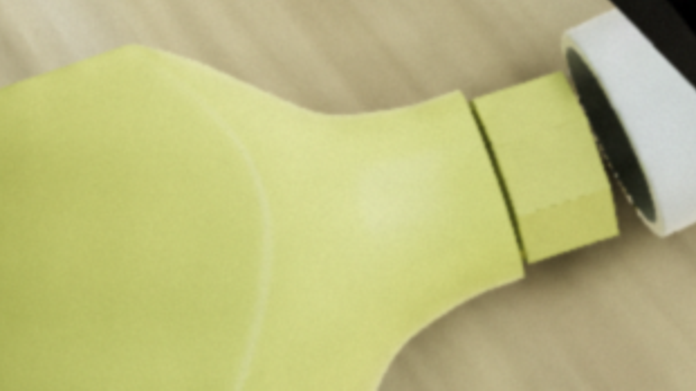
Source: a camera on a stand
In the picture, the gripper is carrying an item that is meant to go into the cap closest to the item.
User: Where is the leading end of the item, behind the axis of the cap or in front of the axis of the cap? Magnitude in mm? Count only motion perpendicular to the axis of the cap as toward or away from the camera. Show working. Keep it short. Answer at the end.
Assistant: Leading end at (585, 151), cap at (610, 134)
Gap along the axis ≈ 3.4 mm
Pushed straight in, it lands at (610, 139)
Its miss has a component of 2.6 px away from the viewer
Scale that way ≈ 1.23 px/mm
Offset = 2.6 / 1.23 = 2.1 mm
=> 2.1 mm behind
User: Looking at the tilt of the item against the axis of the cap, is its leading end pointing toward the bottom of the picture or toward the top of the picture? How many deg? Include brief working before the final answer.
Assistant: Leading end at (585, 151)
50 mm back along its center line: (196, 283)
If it were straight, that would be at (213, 325)
The difference has a component of 45.1 px toward the top of the picture
At about 8.33 px/mm, that's 45.1 / 8.33 = 5.4 mm
Its back end leans asin(5.4 / 50) = 6° that way, so its leading end points toward the bottom of the picture
=> 6 degrees down
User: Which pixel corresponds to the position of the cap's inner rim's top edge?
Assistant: (566, 46)
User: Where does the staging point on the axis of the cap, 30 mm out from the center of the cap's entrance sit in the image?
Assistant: (384, 239)
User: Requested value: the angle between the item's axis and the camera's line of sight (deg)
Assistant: 82
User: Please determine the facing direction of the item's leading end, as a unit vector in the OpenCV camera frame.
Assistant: [0.95, -0.32, -0.02]
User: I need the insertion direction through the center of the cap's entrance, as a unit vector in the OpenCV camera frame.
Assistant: [0.90, -0.43, -0.01]
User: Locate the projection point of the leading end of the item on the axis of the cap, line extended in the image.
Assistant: (585, 145)
